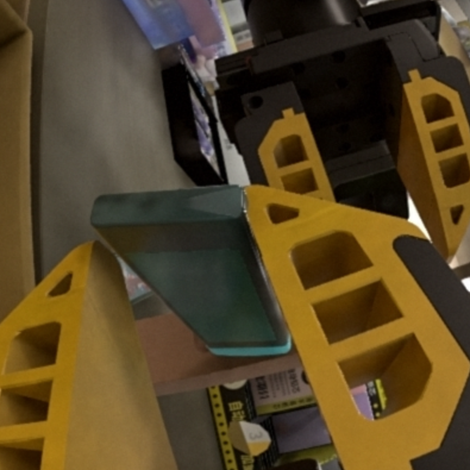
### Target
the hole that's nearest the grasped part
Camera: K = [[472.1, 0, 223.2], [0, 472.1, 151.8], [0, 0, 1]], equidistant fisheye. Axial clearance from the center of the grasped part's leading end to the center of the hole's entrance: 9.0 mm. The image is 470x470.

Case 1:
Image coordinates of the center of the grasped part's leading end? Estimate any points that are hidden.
[252, 346]
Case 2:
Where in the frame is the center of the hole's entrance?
[232, 332]
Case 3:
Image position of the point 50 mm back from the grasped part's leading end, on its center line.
[228, 309]
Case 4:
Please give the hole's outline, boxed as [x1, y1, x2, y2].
[192, 308, 275, 354]
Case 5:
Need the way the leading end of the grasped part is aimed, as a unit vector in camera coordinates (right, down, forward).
[0.20, 0.59, 0.78]
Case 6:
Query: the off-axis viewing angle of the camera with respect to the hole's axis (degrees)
20°
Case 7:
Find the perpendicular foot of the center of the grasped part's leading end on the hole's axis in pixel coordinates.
[226, 328]
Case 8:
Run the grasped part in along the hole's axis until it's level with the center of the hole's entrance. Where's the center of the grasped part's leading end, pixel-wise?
[257, 349]
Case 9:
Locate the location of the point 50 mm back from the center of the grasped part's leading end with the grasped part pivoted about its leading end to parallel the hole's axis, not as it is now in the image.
[212, 320]
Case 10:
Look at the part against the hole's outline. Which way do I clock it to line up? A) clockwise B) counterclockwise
B
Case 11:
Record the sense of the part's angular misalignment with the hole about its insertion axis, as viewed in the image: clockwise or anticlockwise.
clockwise
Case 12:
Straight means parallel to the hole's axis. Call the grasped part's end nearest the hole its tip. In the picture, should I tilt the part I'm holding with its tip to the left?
No
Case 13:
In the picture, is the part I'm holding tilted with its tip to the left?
Yes
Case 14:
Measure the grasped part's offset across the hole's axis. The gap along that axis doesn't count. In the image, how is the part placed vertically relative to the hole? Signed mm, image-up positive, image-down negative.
-8 mm
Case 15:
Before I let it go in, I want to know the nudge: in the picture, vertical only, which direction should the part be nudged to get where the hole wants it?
Up
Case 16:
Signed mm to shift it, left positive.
11 mm
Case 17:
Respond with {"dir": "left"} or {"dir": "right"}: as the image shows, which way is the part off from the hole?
{"dir": "right"}
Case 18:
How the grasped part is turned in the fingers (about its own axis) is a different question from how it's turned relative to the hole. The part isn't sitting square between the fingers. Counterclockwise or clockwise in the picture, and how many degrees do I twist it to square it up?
Counterclockwise, 16°
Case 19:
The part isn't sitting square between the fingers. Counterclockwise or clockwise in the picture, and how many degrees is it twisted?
Clockwise, 16°
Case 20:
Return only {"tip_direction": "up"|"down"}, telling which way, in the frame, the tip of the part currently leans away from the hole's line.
{"tip_direction": "down"}
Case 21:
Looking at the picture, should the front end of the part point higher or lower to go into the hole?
higher
